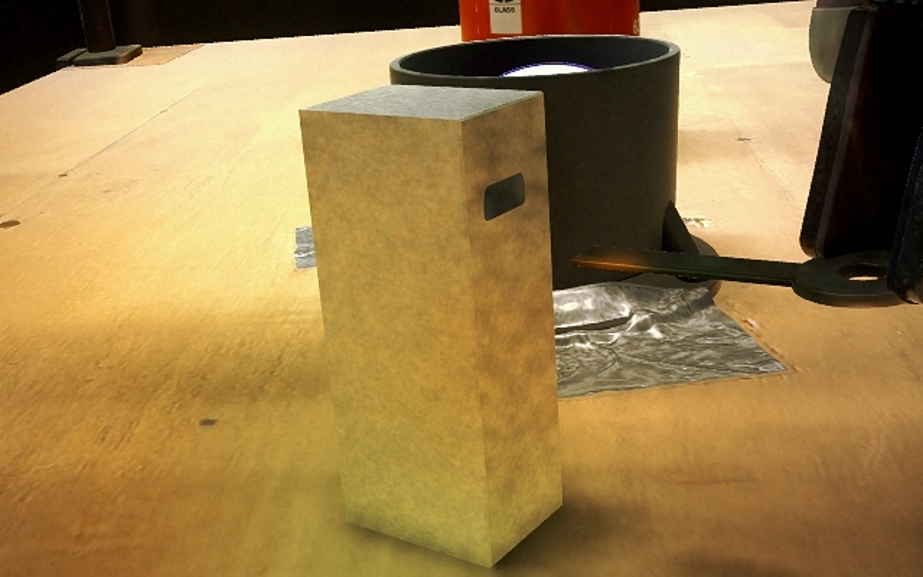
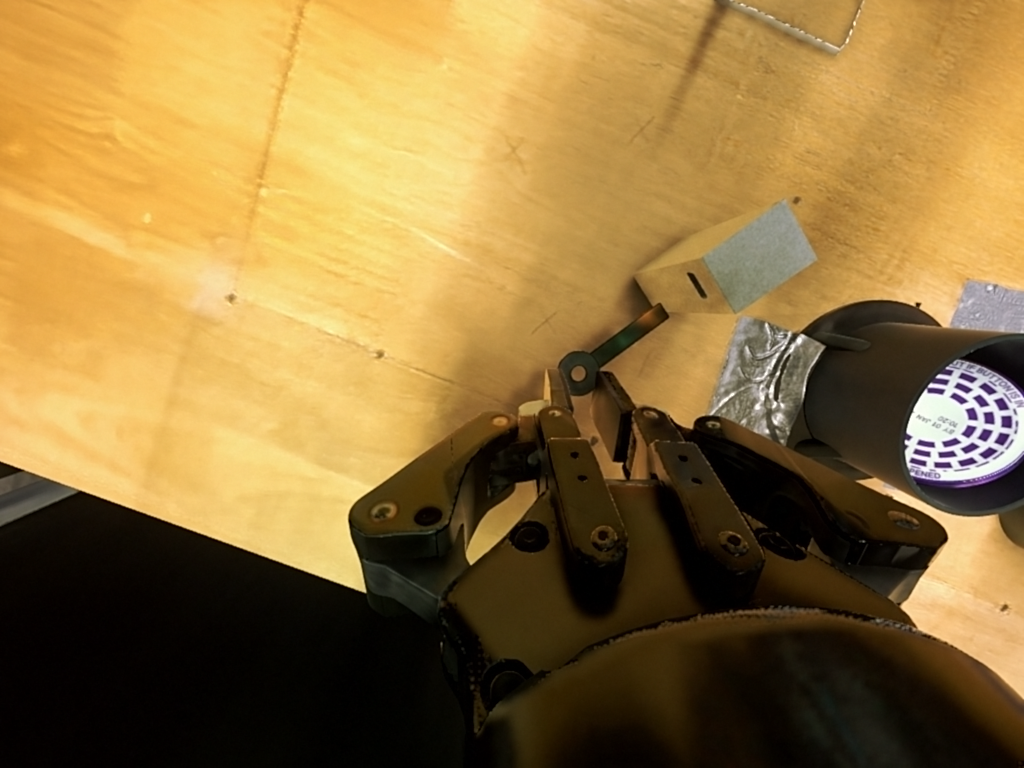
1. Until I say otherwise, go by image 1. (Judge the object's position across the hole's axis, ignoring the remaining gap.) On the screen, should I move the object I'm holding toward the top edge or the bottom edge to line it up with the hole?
top
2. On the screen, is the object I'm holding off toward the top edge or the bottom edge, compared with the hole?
bottom
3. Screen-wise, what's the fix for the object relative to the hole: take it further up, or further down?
Take it further up on the screen.
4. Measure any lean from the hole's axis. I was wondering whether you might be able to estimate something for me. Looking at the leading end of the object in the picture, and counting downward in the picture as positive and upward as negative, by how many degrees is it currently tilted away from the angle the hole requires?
+3°
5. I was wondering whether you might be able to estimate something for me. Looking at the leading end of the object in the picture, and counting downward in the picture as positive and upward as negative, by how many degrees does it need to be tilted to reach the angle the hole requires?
-3°
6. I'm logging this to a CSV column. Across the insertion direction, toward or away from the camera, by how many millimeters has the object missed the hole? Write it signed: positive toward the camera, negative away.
-5.7
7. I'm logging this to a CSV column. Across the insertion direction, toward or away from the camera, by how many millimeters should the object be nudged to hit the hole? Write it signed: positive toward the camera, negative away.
5.7
